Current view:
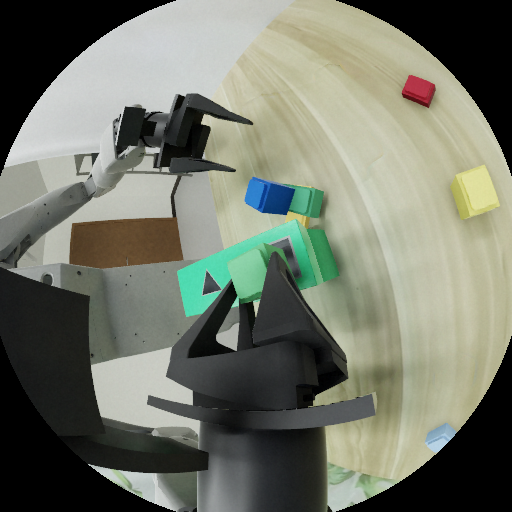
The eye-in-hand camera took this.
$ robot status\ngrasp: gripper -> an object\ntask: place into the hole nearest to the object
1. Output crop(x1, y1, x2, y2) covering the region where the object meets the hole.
crop(200, 200, 320, 320)
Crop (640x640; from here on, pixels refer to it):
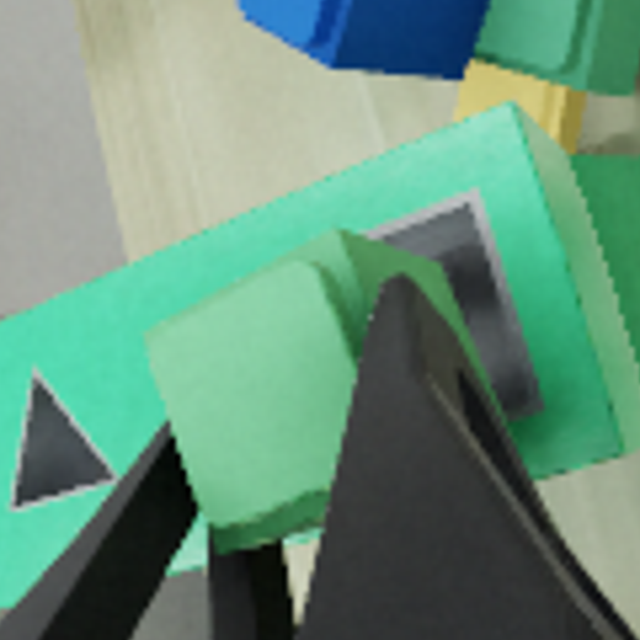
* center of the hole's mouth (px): [406, 333]
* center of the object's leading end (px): [391, 395]
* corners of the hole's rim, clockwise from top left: [293, 271], [470, 201], [531, 402], [344, 459]
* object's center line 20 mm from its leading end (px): [338, 395]
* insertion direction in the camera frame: [0.47, 0.08, 0.88]
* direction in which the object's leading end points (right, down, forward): [0.46, 0.08, 0.88]
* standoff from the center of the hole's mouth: 1.5 mm
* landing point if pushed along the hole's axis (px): [394, 394]
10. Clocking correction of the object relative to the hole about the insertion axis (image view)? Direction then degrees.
CW 7 deg
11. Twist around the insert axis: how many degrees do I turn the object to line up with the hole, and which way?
7°, clockwise
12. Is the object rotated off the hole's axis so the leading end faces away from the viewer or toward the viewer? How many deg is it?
0°
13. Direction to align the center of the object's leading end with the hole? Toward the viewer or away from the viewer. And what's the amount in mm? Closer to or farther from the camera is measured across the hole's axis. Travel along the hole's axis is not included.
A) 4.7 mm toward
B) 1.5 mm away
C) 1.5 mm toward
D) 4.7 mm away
C
